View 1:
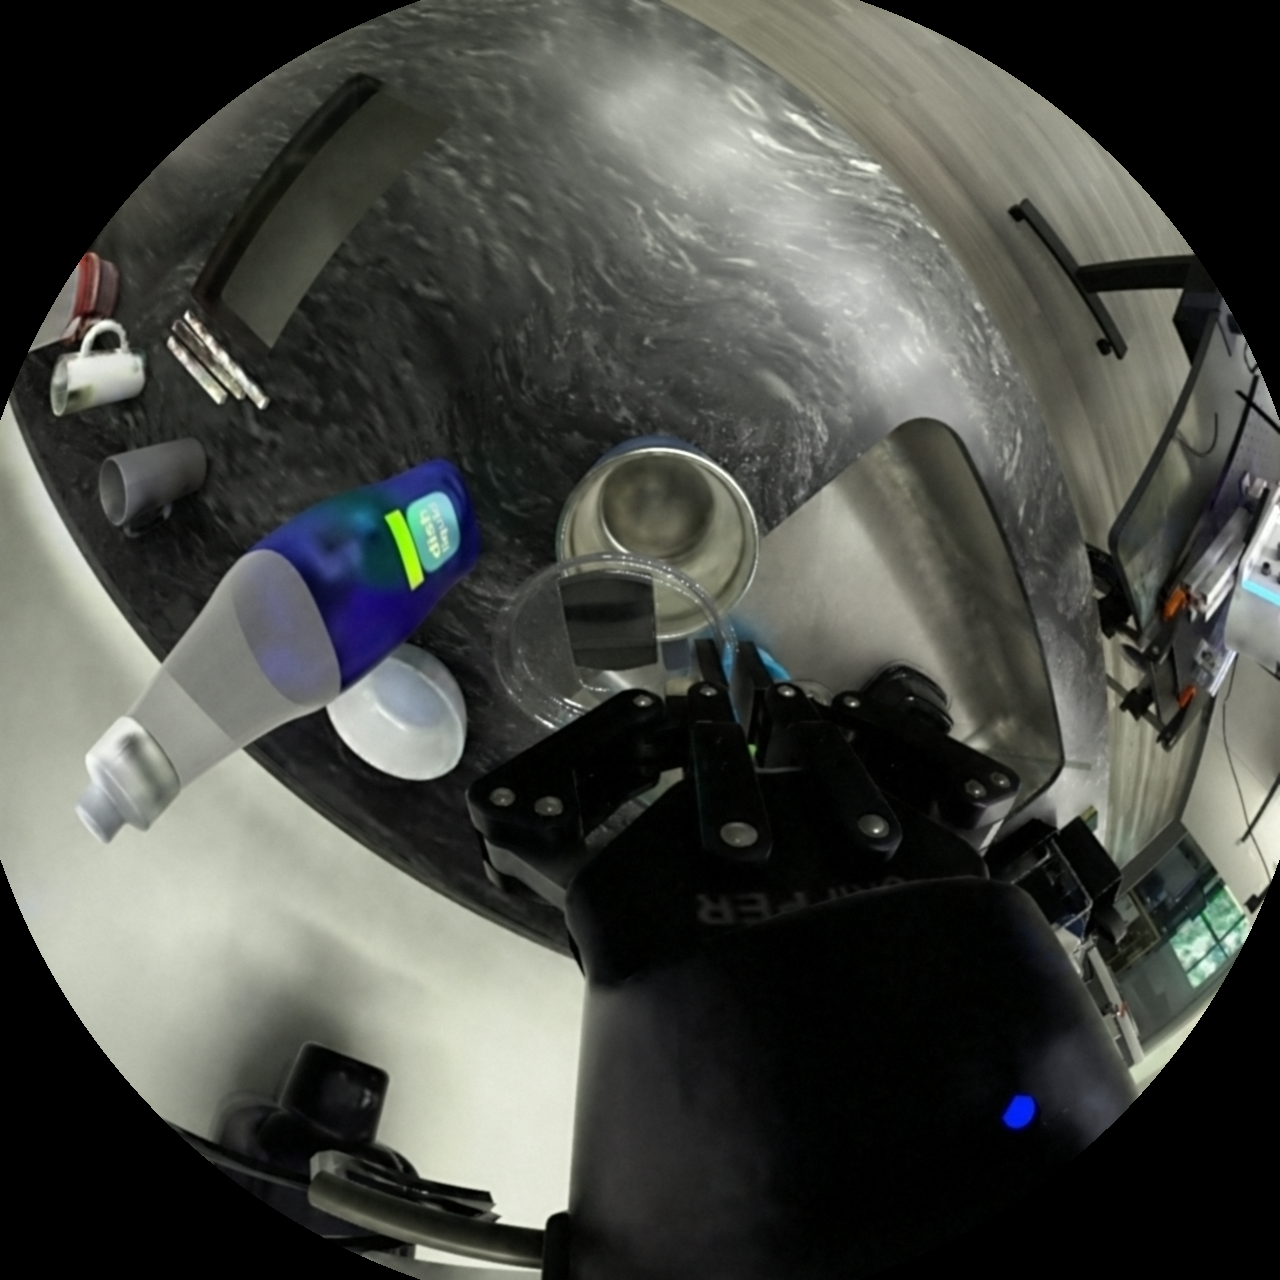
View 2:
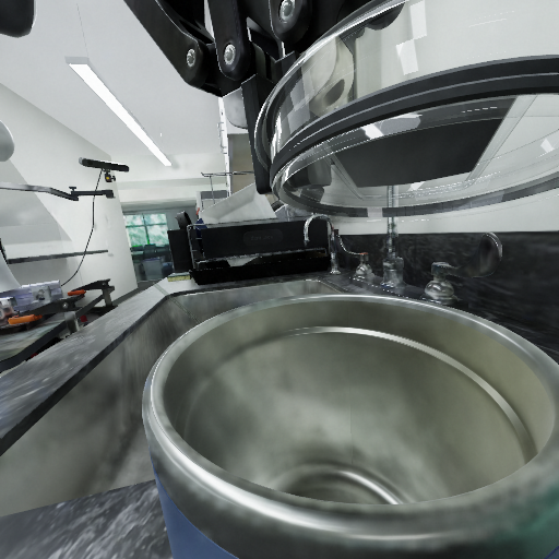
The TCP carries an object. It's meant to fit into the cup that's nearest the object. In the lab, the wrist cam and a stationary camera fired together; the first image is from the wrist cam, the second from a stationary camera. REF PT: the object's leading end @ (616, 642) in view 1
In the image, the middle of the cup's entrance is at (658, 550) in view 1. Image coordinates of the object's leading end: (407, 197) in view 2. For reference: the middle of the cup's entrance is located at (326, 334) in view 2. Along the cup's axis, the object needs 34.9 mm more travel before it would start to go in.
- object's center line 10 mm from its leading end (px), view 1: (614, 658)
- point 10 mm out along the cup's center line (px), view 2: (324, 298)
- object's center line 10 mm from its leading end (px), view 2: (409, 163)
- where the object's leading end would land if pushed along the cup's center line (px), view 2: (406, 310)
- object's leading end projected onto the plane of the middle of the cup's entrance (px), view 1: (620, 605)
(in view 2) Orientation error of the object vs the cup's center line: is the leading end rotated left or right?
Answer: left
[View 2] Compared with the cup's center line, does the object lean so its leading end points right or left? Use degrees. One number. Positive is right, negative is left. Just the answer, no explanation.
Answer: -3
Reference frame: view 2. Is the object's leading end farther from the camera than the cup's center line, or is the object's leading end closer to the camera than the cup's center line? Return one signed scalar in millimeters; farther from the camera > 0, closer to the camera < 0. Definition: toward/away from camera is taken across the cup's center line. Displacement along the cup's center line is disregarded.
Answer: 21.5
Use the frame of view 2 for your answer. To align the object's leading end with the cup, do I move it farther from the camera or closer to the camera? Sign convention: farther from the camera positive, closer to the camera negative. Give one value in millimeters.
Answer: -21.5
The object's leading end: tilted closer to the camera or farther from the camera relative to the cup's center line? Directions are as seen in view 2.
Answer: closer
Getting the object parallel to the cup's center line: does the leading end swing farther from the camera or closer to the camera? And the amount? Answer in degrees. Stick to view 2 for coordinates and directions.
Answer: 10° farther
